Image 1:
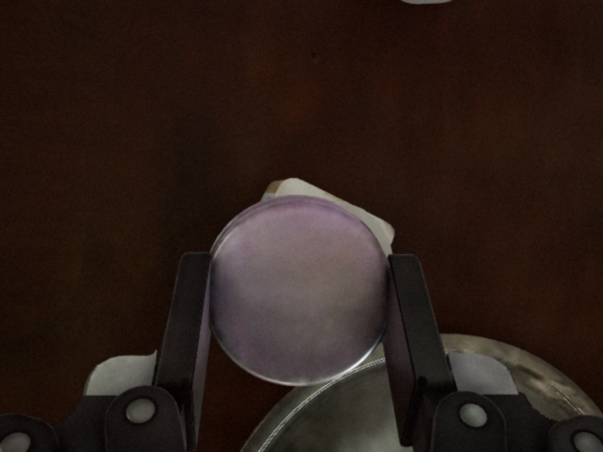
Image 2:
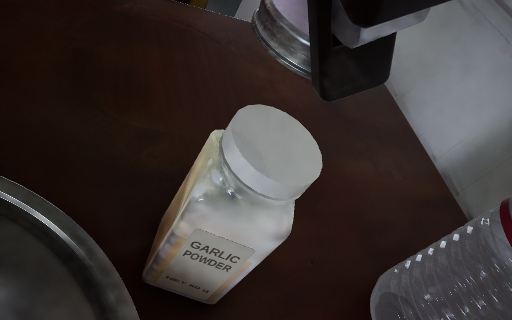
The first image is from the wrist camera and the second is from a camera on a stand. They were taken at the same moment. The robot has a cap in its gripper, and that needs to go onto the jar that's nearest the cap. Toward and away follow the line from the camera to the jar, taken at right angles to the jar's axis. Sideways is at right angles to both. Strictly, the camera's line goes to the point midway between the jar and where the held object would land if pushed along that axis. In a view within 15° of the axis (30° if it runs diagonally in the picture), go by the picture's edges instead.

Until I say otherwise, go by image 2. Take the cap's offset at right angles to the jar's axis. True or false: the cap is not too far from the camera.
False
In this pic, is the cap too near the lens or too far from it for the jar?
Too far
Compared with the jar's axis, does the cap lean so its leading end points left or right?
right
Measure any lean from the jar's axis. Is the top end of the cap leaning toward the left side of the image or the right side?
Left side
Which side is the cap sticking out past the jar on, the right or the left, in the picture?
left
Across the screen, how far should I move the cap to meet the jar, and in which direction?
10.5 mm to the right
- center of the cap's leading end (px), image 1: (297, 286)
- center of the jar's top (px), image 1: (330, 265)
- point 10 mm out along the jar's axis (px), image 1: (336, 269)
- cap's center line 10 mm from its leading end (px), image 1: (299, 296)
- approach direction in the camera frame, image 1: [-0.13, -0.05, 0.99]
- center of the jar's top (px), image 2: (278, 142)
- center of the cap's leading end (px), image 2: (313, 45)
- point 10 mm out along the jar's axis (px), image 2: (292, 125)
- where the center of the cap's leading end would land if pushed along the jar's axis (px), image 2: (265, 114)
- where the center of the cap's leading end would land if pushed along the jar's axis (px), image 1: (283, 268)
